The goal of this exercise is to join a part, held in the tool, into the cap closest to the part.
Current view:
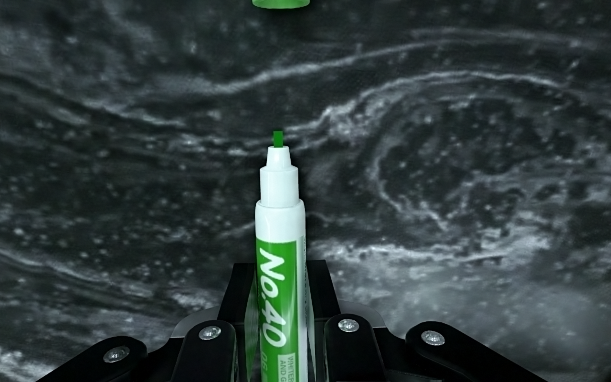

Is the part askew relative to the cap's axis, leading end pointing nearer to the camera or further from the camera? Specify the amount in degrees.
5° further

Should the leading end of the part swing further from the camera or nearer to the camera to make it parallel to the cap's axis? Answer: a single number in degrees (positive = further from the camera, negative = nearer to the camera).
-5

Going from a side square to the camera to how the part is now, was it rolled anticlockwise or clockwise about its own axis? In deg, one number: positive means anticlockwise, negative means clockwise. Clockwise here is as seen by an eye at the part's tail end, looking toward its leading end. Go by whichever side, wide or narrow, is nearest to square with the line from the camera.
-2

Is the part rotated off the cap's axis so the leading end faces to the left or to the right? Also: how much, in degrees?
1° right

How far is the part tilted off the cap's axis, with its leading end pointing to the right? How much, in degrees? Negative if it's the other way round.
1

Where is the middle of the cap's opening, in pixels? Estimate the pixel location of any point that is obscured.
[281, 4]

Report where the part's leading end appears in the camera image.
[277, 130]

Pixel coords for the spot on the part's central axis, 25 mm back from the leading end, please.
[280, 208]

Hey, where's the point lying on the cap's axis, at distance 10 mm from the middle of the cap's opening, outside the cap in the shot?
[282, 43]

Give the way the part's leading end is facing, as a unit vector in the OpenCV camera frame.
[-0.01, -0.97, -0.24]

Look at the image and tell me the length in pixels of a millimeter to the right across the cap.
3.7

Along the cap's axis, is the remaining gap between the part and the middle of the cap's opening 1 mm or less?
no

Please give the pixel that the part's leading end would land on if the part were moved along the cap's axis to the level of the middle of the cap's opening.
[272, 5]

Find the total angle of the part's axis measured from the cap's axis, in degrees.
5
